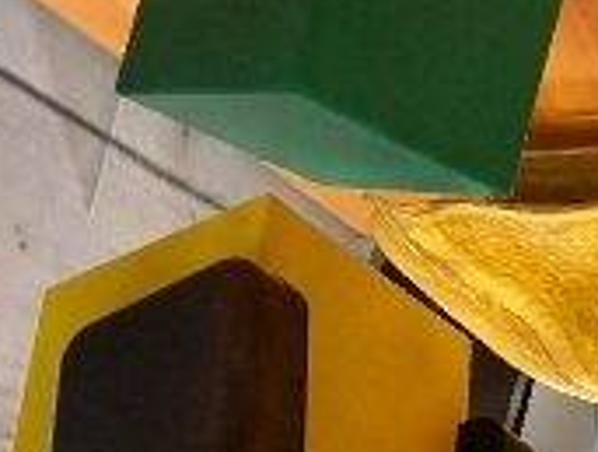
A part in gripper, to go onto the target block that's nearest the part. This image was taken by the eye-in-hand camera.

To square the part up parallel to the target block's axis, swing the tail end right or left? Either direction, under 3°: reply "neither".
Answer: left
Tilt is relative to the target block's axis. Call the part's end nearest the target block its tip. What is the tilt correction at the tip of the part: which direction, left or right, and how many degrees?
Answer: Right, 7°
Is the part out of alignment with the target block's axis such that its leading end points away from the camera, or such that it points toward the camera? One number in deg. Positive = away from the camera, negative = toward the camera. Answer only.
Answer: 26
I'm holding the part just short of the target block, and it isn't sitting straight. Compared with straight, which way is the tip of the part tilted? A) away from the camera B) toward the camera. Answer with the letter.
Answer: A
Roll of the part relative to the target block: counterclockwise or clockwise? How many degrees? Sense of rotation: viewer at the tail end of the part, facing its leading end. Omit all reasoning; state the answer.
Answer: 3° clockwise
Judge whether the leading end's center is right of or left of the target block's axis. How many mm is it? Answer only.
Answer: 0.5 mm left
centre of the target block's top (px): [310, 146]
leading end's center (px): [260, 312]
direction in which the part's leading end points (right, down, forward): [0.07, -0.89, 0.45]
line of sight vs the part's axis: 60°
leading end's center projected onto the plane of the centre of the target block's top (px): [308, 136]
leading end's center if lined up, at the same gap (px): [264, 317]
